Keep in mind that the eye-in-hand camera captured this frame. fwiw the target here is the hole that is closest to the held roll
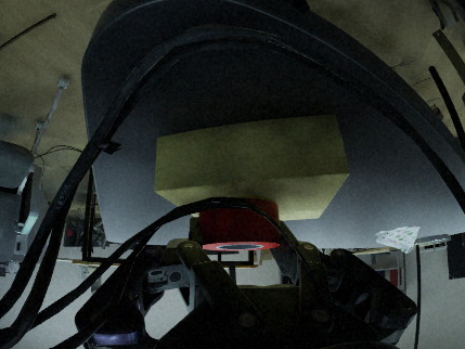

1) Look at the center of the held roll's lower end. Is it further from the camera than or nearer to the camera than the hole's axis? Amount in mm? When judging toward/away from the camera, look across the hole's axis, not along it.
Hard to tell from this view: probably between 7 mm nearer and 5 mm further. I'd look again from closer, or from another side.

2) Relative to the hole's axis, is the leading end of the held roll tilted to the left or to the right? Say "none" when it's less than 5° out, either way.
none

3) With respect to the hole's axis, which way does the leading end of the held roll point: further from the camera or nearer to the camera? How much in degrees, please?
0.5° further
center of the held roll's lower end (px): (238, 209)
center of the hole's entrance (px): (236, 206)
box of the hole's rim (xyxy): [196, 194, 276, 215]
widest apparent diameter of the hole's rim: 80 px
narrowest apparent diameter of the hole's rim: 21 px
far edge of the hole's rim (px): (237, 215)
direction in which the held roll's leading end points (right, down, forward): [0.01, -0.98, 0.21]
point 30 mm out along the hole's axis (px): (238, 252)
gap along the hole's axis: 3 mm
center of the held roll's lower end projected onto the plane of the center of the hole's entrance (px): (238, 205)
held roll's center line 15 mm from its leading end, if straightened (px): (239, 232)
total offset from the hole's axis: 3 mm
